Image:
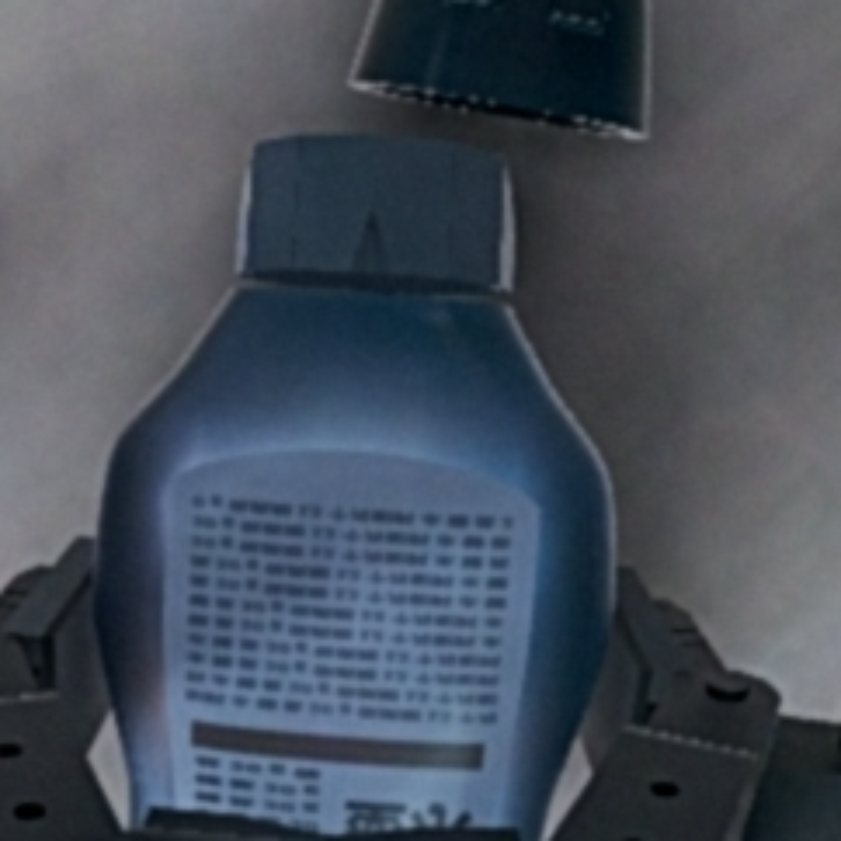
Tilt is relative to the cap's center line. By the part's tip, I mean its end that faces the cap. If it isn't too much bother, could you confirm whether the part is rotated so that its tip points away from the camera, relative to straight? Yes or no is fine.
Yes
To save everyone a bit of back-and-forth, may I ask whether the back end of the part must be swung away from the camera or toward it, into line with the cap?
Away
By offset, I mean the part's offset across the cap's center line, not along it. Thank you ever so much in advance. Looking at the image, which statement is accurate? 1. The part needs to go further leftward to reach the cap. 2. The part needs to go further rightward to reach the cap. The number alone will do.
2
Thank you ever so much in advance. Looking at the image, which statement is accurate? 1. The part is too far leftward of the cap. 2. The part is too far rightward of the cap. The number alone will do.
1
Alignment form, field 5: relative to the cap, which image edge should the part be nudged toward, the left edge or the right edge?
Right edge
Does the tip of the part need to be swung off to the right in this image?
Yes.
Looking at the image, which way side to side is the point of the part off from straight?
Left
